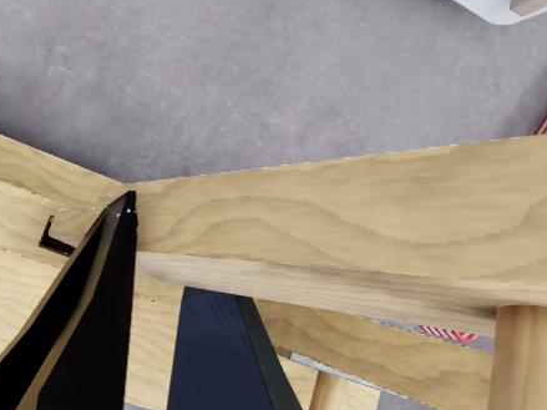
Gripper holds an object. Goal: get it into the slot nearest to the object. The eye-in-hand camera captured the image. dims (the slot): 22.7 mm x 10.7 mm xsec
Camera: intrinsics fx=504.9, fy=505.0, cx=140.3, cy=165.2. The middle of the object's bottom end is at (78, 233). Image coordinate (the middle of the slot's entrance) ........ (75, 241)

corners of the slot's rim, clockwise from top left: (51, 215), (110, 237), (99, 267), (39, 245)
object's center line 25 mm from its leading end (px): (114, 234)
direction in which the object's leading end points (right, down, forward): [-0.55, 0.09, 0.83]
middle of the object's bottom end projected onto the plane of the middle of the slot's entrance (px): (75, 233)
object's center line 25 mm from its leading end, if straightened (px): (92, 235)
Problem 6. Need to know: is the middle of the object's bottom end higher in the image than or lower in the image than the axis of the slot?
higher
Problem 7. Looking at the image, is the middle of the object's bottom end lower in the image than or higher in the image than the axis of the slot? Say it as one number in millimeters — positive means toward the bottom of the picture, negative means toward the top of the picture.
-3.1
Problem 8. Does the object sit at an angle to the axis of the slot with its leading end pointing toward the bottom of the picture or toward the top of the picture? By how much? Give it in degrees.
0°
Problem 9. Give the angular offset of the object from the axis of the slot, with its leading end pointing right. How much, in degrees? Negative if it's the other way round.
-16
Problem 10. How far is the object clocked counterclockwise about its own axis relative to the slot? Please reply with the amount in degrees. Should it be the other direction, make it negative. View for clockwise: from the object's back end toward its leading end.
-3
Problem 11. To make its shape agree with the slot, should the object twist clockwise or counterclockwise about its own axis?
counterclockwise
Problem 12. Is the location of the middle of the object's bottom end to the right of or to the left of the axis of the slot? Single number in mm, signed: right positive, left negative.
-0.2
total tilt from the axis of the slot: 16°
